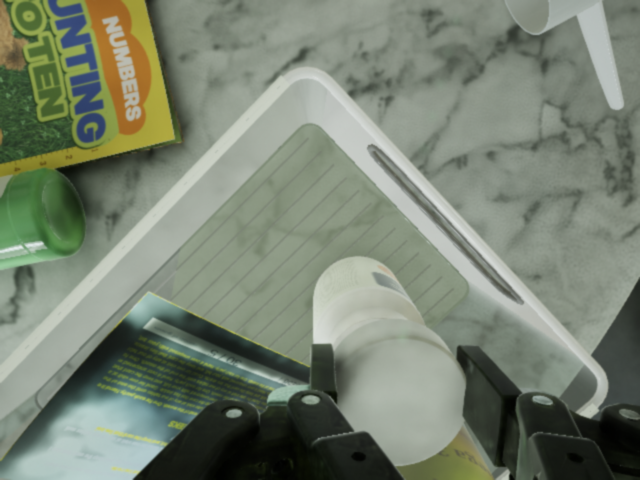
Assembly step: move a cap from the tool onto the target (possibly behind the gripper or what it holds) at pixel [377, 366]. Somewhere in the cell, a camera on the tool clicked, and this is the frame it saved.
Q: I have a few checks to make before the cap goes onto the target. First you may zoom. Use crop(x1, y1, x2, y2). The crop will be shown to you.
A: crop(260, 220, 520, 480)
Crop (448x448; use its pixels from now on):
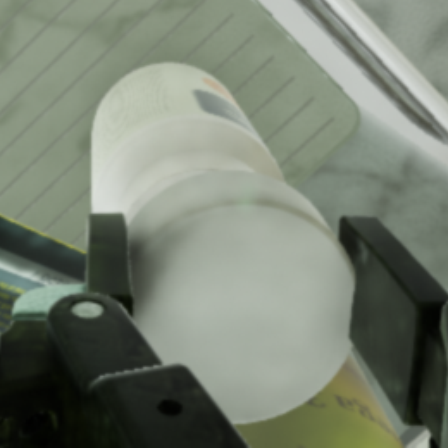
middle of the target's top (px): x=202, y=252
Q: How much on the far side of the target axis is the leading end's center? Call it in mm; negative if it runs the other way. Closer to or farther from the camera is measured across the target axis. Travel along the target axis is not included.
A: -3.6
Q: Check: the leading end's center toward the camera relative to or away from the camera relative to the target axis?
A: toward
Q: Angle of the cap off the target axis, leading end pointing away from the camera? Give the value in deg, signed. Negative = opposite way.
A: -1
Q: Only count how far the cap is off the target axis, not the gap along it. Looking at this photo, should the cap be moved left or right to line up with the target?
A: It should be moved left.
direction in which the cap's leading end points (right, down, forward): [-0.03, -0.19, 0.98]
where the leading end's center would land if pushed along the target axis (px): x=210, y=234
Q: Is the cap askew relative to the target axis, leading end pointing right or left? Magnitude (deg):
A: 0°
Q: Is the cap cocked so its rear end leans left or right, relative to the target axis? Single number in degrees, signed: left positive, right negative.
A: 0
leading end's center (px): x=224, y=276
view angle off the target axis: 26°
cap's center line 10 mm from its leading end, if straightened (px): x=233, y=300
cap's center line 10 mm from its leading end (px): x=233, y=301
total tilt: 1°
